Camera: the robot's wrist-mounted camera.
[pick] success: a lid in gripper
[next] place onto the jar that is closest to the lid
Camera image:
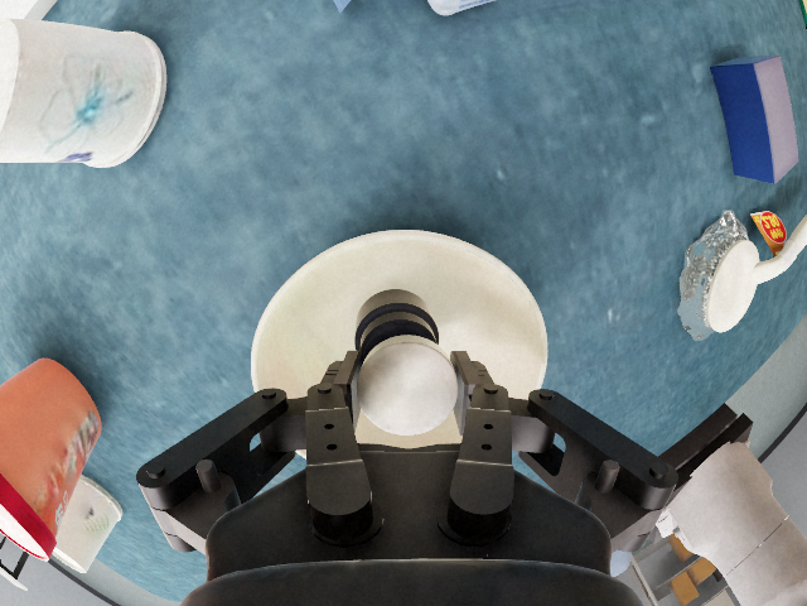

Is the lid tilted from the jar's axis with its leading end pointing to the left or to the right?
Right

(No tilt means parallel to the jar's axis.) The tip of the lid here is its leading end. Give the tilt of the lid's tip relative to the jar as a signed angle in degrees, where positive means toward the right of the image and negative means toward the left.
+3°

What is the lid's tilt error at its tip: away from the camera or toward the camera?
The tip is off by 16° away from the camera.

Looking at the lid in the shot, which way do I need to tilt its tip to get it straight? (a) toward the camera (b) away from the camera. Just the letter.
a

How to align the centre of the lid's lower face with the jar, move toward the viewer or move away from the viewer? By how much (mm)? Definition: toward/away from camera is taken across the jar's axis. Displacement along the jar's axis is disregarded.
Toward, 6.2 mm

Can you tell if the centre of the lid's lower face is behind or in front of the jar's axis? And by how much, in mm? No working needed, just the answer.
Behind, 6.2 mm
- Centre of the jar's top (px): (399,356)
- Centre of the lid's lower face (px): (407,380)
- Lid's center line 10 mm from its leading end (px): (407,389)
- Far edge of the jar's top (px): (405,387)
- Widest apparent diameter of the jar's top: 77 px
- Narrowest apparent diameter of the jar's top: 65 px
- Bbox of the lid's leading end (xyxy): [360, 334, 454, 422]
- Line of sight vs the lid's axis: 21 degrees
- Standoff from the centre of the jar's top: 9.7 mm
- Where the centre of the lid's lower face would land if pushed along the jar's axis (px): (404,367)
